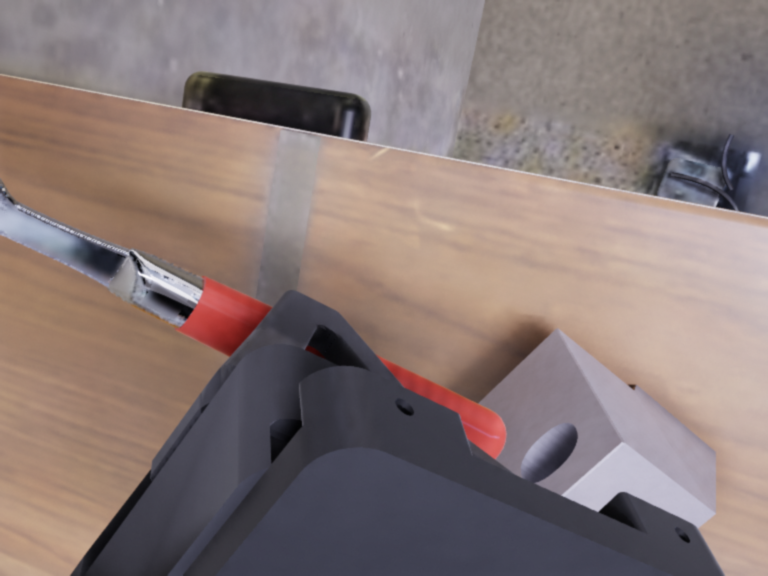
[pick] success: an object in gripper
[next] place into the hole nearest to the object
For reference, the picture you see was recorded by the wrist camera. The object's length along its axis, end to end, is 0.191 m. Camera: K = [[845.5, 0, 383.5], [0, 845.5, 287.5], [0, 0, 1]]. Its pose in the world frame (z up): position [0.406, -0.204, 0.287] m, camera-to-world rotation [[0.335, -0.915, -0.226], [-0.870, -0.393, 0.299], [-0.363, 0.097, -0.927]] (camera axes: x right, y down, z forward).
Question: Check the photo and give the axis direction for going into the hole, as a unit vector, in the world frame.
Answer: [-0.35, -0.76, -0.55]

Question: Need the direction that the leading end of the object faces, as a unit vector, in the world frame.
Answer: [-0.23, -0.74, -0.64]

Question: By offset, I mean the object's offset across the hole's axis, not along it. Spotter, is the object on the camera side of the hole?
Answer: Yes

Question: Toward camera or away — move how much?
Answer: 4 mm away from the camera.

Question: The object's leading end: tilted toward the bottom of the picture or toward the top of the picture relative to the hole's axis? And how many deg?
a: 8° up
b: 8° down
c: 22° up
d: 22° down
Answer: a

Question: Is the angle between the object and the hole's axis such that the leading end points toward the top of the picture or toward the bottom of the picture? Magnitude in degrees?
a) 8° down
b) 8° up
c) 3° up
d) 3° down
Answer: b

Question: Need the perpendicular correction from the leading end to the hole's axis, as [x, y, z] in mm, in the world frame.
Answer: [6.3, 1.4, -5.9]

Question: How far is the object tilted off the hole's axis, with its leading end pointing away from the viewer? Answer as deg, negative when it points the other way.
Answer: 4

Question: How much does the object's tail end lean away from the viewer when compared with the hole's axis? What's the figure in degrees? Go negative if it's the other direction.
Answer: -4

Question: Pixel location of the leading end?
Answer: (493, 449)

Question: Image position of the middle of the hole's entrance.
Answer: (548, 452)

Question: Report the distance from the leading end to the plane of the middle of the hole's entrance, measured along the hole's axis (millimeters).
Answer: 17

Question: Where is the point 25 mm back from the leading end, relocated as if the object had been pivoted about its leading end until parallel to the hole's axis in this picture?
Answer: (422, 398)

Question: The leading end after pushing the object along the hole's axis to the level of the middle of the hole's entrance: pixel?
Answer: (540, 482)
